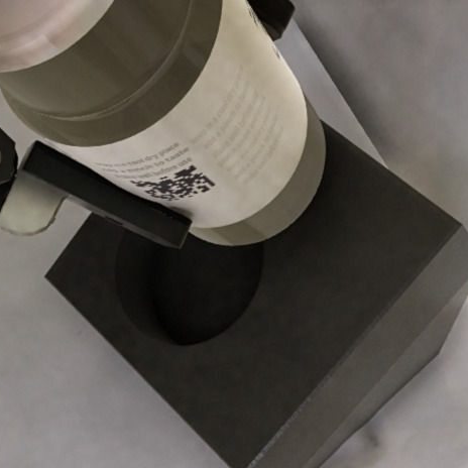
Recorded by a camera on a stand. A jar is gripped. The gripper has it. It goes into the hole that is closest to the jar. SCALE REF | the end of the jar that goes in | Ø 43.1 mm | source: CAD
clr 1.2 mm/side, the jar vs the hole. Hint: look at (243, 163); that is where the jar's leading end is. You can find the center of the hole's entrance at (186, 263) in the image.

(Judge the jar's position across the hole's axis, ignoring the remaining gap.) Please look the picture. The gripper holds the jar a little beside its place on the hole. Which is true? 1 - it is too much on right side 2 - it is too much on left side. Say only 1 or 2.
1

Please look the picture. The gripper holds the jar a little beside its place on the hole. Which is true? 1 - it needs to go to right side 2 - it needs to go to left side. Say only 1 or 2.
2

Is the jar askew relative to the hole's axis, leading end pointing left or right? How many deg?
6° left

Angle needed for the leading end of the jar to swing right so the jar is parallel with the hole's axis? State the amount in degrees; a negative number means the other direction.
6

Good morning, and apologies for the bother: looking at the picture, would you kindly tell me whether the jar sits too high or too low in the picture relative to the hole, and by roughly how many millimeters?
Too high, by 20 mm

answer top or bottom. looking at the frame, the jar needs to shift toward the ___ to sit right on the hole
bottom

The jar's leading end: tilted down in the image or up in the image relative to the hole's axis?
Up

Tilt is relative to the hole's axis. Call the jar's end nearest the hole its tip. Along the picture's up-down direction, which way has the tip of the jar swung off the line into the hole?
Upward

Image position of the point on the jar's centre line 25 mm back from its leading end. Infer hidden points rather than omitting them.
(209, 129)

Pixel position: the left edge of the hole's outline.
(114, 272)

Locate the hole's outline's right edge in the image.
(263, 253)

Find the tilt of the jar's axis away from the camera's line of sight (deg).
25

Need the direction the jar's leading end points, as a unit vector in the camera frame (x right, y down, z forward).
[0.38, 0.07, 0.92]

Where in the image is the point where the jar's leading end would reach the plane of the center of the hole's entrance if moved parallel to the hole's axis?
(262, 179)

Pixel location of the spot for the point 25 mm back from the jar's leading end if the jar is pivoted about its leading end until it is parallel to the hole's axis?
(199, 128)

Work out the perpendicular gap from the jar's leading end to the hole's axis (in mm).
30
